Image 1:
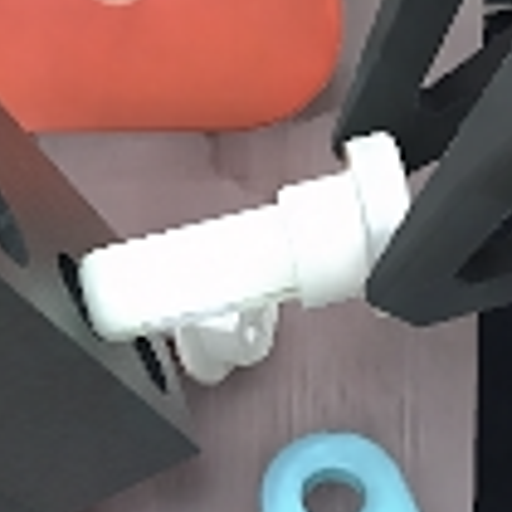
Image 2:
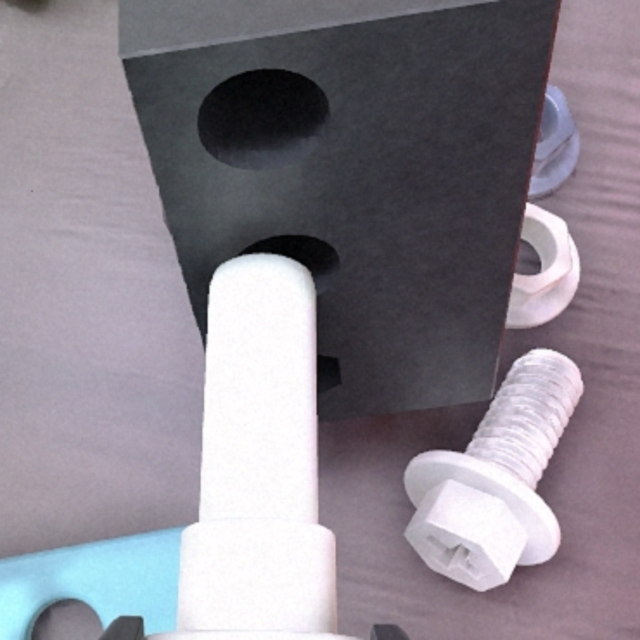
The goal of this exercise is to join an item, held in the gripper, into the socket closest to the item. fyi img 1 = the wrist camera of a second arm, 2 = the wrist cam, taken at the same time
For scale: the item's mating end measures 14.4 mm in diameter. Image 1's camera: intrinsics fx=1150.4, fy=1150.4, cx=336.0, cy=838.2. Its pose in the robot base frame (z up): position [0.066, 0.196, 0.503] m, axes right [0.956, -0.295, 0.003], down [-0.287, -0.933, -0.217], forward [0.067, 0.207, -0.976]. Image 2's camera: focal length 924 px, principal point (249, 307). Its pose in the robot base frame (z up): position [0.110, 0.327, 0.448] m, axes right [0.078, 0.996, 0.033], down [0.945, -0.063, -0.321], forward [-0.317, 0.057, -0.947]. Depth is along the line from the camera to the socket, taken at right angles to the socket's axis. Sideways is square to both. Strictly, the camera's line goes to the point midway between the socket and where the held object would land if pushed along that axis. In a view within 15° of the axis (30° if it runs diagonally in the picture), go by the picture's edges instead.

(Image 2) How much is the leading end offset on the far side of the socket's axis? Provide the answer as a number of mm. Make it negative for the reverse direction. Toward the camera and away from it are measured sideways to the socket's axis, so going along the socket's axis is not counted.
-3
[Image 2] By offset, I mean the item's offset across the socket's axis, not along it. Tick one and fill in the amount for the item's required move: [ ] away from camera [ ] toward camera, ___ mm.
Away from camera, 3 mm
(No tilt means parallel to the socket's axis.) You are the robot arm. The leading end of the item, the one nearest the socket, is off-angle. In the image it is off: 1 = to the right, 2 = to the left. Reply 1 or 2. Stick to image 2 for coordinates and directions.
1
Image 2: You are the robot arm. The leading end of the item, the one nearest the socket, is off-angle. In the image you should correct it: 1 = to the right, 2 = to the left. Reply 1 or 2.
2
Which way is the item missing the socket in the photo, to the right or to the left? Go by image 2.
It's missing it to the left.
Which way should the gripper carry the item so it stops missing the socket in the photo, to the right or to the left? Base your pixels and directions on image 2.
It should carry it to the right.
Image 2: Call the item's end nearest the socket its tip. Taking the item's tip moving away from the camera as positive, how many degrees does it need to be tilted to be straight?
12°
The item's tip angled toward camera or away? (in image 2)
toward
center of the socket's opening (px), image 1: (83, 297)
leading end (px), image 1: (90, 301)
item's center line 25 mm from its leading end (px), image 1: (230, 265)
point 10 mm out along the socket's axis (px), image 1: (132, 270)
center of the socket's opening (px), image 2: (285, 271)
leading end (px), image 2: (262, 271)
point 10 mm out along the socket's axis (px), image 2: (293, 328)
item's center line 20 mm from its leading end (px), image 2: (260, 410)
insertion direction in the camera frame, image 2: [-0.08, -0.79, 0.60]
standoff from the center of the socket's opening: 2 mm
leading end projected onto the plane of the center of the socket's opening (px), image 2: (261, 261)
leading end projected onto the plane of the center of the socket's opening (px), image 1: (81, 305)
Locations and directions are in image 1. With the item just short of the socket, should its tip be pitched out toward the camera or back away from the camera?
Back away from the camera
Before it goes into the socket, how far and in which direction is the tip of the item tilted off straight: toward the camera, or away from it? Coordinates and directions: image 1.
5° toward the camera
